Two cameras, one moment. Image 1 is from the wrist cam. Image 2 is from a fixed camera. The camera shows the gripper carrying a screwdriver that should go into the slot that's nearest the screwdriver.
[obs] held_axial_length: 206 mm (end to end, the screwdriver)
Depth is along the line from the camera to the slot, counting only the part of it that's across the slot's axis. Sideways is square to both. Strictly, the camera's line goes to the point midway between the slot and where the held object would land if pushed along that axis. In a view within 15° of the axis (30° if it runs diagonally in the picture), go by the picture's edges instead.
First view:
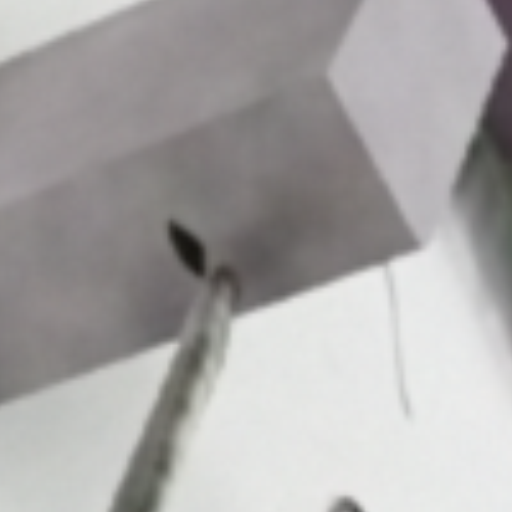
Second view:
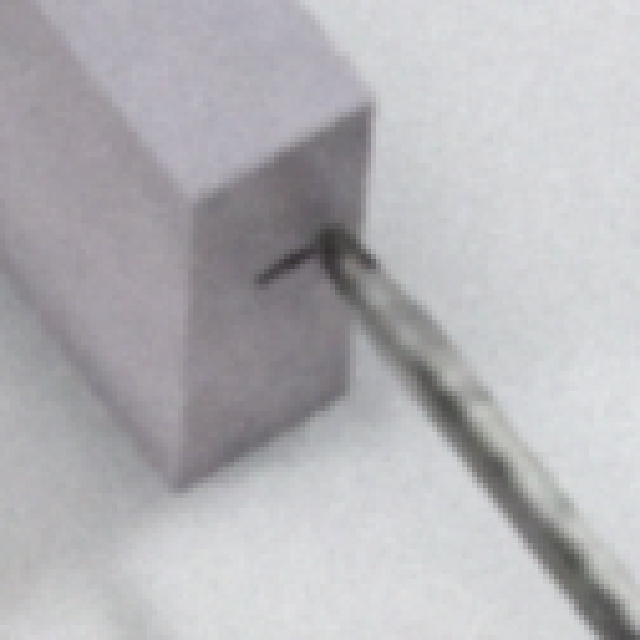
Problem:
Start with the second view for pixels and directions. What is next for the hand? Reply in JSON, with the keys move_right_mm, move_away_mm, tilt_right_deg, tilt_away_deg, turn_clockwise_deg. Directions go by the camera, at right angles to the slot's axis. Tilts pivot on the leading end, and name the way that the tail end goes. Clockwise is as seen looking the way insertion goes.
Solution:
{"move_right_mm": -3.9, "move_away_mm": 1.3, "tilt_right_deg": 0, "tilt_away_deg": 9, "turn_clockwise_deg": 0}
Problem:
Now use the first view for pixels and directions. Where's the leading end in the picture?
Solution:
(231, 272)
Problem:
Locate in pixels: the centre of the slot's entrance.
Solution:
(189, 249)
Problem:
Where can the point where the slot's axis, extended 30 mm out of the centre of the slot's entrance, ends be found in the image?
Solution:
(91, 440)
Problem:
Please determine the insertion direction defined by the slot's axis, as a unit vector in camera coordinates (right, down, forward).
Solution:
[0.22, -0.63, 0.75]
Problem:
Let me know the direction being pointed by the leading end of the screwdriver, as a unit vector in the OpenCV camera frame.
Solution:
[0.13, -0.54, 0.83]
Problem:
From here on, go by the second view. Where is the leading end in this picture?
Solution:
(324, 233)
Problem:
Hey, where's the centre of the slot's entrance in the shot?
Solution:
(287, 264)
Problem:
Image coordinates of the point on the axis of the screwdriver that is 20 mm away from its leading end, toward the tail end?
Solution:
(454, 399)
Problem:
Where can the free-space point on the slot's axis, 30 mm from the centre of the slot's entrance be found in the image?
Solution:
(501, 533)
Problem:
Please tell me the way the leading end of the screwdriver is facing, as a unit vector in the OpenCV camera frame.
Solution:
[-0.49, -0.67, 0.56]
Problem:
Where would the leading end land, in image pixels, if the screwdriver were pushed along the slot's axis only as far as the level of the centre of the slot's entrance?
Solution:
(321, 229)
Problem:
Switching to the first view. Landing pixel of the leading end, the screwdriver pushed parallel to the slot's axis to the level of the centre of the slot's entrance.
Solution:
(232, 270)
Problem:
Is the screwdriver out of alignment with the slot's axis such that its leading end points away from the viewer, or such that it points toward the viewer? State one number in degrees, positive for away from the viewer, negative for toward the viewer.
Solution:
9
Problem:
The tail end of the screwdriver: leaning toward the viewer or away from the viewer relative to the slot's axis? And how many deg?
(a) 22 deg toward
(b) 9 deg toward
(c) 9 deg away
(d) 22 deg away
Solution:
b
